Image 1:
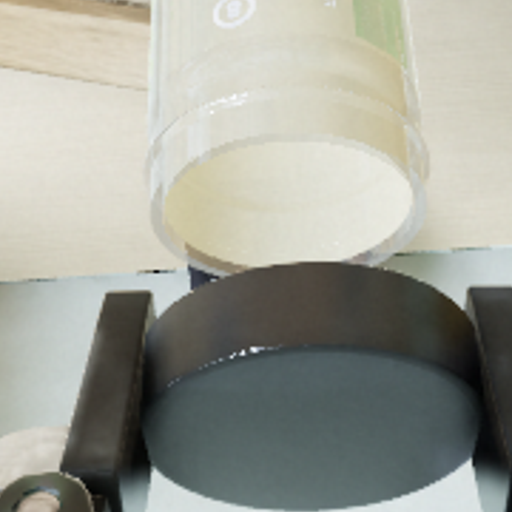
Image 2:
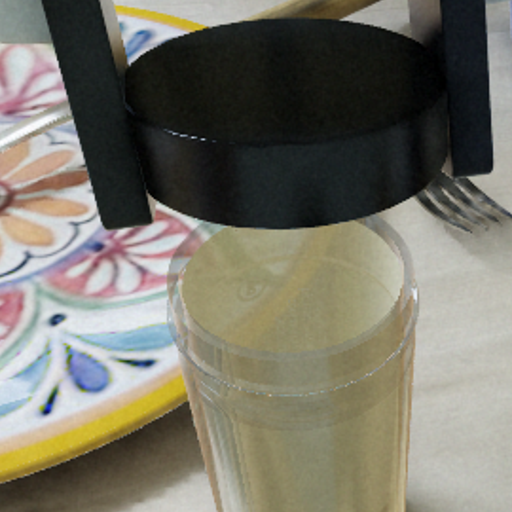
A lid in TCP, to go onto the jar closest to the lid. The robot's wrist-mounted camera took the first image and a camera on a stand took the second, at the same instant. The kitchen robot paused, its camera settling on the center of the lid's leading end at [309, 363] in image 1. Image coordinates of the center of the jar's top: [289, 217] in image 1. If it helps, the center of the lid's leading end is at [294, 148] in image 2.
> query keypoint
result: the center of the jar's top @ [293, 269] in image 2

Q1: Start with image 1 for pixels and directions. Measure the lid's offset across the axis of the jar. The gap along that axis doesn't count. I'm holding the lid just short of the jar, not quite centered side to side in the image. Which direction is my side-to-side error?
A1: Rightward.
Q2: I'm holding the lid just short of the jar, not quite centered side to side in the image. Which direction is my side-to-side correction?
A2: Leftward.
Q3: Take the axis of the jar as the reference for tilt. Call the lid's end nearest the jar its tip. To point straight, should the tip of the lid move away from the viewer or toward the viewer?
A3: toward
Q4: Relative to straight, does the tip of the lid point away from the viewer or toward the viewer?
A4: away
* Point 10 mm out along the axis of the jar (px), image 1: [291, 270]
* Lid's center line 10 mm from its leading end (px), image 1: [312, 422]
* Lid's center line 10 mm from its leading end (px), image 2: [288, 90]
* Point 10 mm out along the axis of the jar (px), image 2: [289, 228]
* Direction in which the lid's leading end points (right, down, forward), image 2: [-0.03, 0.77, 0.63]
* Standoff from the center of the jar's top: 26.4 mm
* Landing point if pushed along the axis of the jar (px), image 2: [303, 266]
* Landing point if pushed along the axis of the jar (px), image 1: [301, 215]
